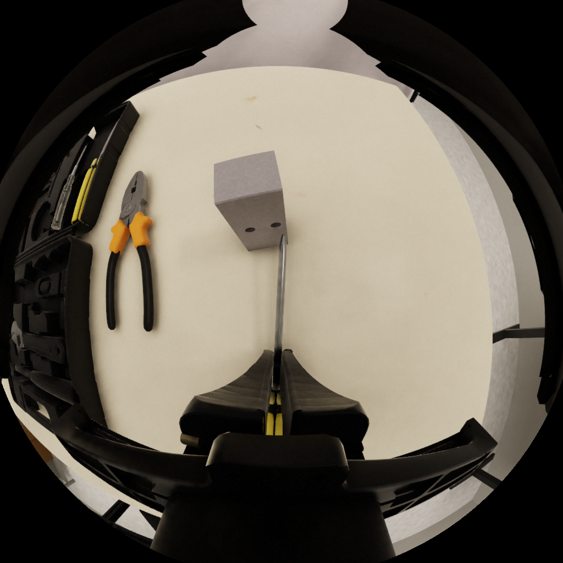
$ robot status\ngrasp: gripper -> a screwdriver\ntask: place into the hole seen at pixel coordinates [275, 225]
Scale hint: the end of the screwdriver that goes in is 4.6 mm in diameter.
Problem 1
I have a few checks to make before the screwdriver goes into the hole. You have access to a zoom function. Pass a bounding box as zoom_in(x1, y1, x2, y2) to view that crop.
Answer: zoom_in(220, 190, 320, 290)
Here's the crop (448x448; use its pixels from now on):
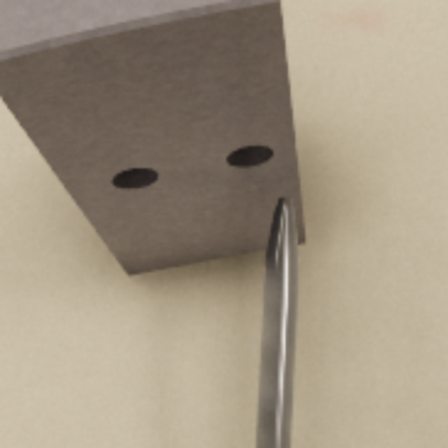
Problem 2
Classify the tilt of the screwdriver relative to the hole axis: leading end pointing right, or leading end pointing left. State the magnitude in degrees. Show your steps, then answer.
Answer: Leading end at [285, 199]
20 mm back along its center line: [277, 348]
If it were straight, that would be at [311, 343]
The difference has a component of 33.5 px left
At about 7.83 px/mm, that's 33.5 / 7.83 = 4.3 mm
Its rear end leans asin(4.3 / 20) = 12° that way, so its leading end points right
=> 12° right
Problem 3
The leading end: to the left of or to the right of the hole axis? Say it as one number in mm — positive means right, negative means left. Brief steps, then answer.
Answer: Leading end at [285, 199], hole at [250, 156]
Gap along the axis ≈ 2.5 mm
Pushed straight in, it lands at [282, 181]
Its miss has a component of 27.0 px right
Scale that way ≈ 7.78 px/mm
Offset = 27.0 / 7.78 = 3.5 mm
=> +3.5
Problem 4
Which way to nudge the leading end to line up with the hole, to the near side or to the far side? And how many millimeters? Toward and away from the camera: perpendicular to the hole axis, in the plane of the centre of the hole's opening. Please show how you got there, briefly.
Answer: Leading end at [285, 199], hole at [250, 156]
Gap along the axis ≈ 2.5 mm
Pushed straight in, it lands at [282, 181]
Its miss has a component of 30.4 px to the far side
Scale that way ≈ 3.23 px/mm
Offset = 30.4 / 3.23 = 9.4 mm
=> 9.4 mm to the near side
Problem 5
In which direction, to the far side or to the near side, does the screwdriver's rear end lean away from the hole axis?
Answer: Far side
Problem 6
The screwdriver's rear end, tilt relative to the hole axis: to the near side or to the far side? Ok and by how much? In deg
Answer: 5° to the far side
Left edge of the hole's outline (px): [226, 161]
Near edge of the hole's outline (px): [247, 146]
